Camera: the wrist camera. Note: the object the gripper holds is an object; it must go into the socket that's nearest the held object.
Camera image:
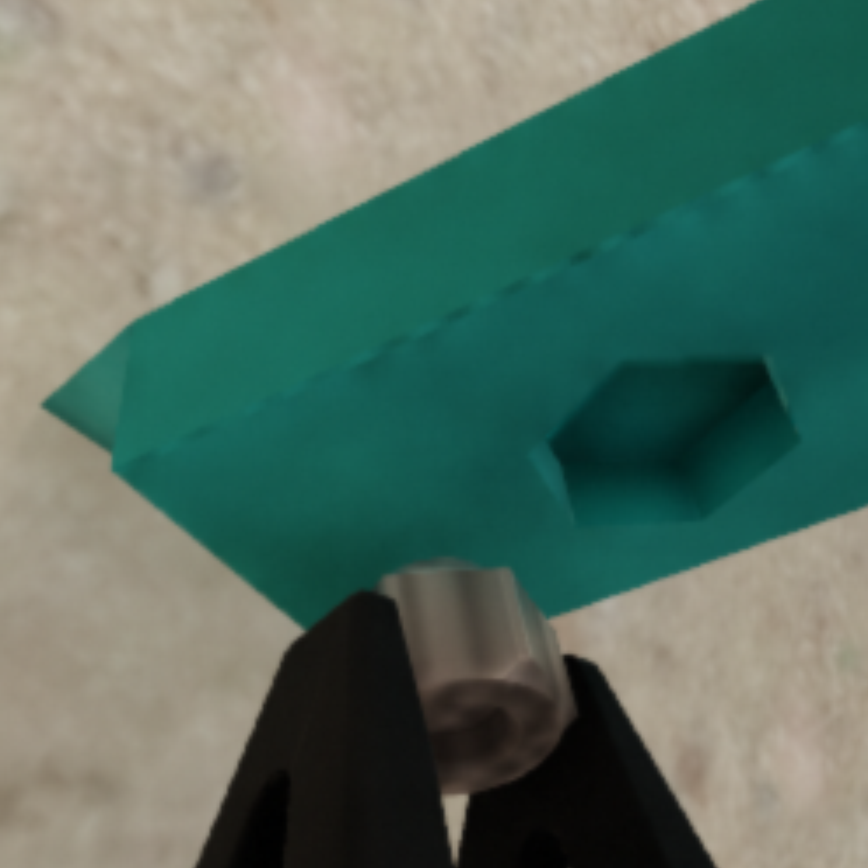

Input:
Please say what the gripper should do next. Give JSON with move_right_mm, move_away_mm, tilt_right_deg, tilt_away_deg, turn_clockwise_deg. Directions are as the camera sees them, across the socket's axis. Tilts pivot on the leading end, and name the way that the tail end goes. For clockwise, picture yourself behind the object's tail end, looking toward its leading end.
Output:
{"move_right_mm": 25.5, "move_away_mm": -2.4, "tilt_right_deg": -3, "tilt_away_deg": 5, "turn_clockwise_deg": 0}
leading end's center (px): (435, 602)
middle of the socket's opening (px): (665, 448)
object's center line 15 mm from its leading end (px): (456, 736)
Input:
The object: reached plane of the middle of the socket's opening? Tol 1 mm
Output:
no
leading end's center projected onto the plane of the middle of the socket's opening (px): (424, 517)
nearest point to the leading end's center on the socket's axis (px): (694, 531)
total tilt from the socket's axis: 5°
